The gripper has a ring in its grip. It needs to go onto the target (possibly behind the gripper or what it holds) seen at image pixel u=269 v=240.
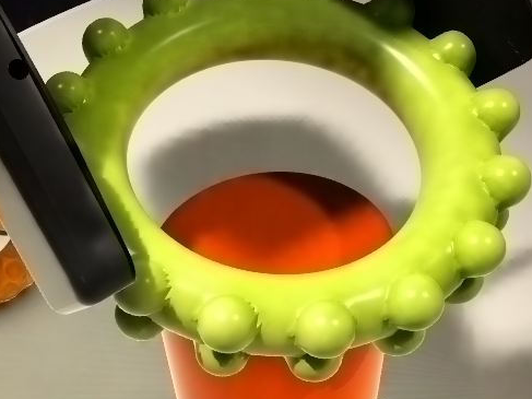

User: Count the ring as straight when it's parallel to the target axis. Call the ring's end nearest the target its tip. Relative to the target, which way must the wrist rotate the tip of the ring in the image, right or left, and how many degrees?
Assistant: Right, 8 degrees

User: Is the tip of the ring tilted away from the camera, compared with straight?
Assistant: Yes
